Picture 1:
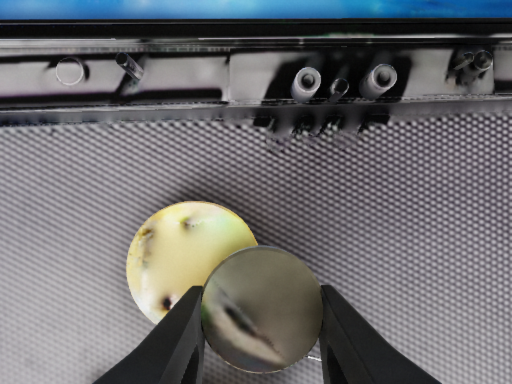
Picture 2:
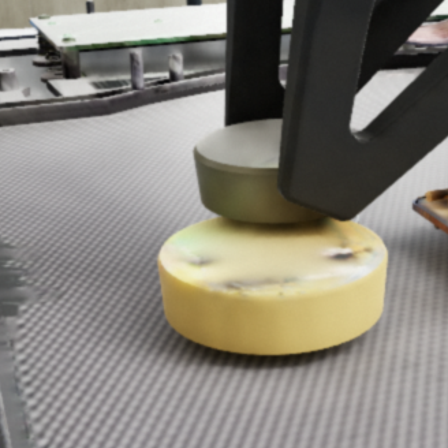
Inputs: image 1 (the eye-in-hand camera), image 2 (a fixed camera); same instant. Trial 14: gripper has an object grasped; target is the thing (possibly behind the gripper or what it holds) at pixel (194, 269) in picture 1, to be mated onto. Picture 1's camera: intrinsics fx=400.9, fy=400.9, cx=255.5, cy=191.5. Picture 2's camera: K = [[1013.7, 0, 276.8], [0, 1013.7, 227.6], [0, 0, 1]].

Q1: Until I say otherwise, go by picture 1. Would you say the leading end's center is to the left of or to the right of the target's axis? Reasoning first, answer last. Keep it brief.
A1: Leading end at x=261, y=300, target at x=194, y=269
Gap along the axis ≈ 2.6 mm
Pushed straight on, it lands at x=261, y=297
Its miss has a component of 67.1 px to the right
Scale that way ≈ 3.5 px/mm
Offset = 67.1 / 3.5 = 19.2 mm
=> right

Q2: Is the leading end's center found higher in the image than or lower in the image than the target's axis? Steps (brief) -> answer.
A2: Leading end at x=261, y=300, target at x=194, y=269
Gap along the axis ≈ 2.6 mm
Pushed straight on, it lands at x=261, y=297
Its miss has a component of 28.4 px toward the bottom of the picture
Scale that way ≈ 3.47 px/mm
Offset = 28.4 / 3.47 = 8.2 mm
=> lower

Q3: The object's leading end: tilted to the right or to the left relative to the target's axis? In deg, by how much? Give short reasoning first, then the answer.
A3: Leading end at x=261, y=300
10 mm back along its center line: x=261, y=311
If it were straight, that would be at x=262, y=312
The difference has a component of 0.1 px to the left
At about 3.92 px/mm, that's 0.1 / 3.92 = 0.0 mm
Its tail end leans asin(0.0 / 10) = 0° that way
=> 0°

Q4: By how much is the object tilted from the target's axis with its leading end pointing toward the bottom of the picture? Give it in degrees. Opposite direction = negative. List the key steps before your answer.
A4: Leading end at x=261, y=300
10 mm back along its center line: x=261, y=311
If it were straight, that would be at x=262, y=312
The difference has a component of 0.9 px toward the top of the picture
At about 3.89 px/mm, that's 0.9 / 3.89 = 0.2 mm
Its tail end leans asin(0.2 / 10) = 1° that way, so its leading end points toward the bottom of the picture
=> 1
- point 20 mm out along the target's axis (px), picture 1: x=181, y=288
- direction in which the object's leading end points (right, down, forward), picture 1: [0.00, 0.00, 1.00]
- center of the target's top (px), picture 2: x=272, y=247
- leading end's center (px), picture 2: x=282, y=193
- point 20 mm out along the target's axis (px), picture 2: x=269, y=134
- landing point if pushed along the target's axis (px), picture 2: x=282, y=206
